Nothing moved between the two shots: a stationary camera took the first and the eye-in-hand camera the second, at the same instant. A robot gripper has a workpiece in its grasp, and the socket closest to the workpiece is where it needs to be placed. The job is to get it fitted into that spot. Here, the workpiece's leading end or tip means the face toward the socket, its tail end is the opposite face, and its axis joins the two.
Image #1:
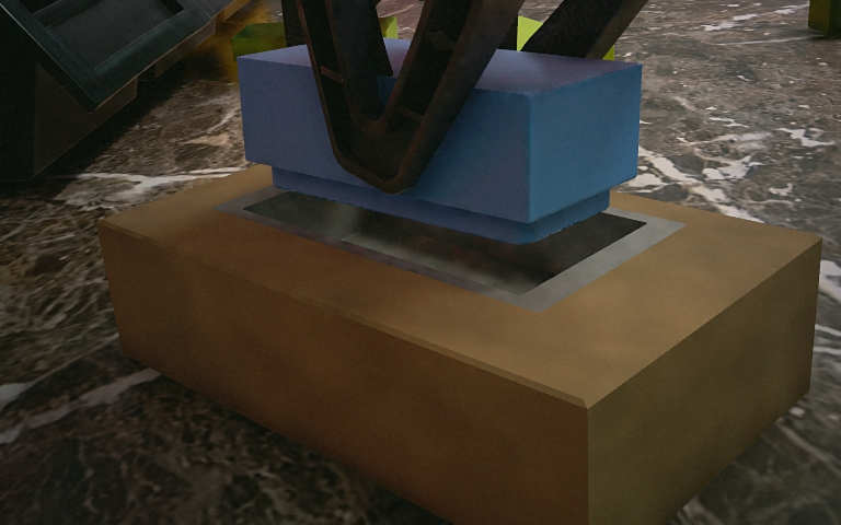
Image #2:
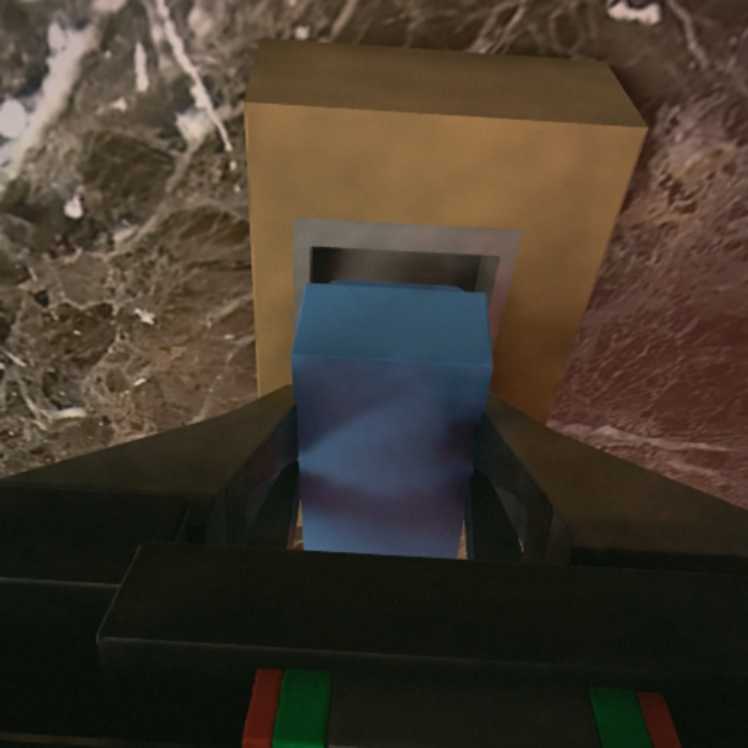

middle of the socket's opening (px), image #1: [433, 215]
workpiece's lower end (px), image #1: [432, 195]
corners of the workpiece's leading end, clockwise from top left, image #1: [265, 185], [364, 156], [617, 206], [524, 248]
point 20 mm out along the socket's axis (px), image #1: [425, 105]
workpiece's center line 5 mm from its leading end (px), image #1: [432, 167]
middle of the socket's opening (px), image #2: [389, 383]
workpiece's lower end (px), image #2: [389, 396]
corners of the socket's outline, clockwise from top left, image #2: [309, 245], [500, 255], [448, 484], [306, 479]
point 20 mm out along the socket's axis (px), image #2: [393, 456]
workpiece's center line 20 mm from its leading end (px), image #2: [384, 471]
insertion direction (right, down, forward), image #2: [-0.02, -0.69, 0.73]
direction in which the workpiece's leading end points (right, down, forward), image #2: [0.05, -0.69, 0.72]
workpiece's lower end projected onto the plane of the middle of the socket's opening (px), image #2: [388, 383]
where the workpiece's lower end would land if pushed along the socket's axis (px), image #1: [434, 215]
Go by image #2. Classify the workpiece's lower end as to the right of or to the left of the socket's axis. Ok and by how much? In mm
0 mm
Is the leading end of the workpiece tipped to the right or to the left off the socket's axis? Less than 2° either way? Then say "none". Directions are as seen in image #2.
right
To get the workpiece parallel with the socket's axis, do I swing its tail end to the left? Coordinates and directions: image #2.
no
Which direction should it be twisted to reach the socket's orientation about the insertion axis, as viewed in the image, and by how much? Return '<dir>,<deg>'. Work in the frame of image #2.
clockwise,2.6
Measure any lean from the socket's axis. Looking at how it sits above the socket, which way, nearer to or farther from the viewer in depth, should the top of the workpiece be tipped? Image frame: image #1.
Toward the viewer
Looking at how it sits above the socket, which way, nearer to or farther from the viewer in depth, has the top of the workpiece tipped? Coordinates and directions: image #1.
Away from the viewer
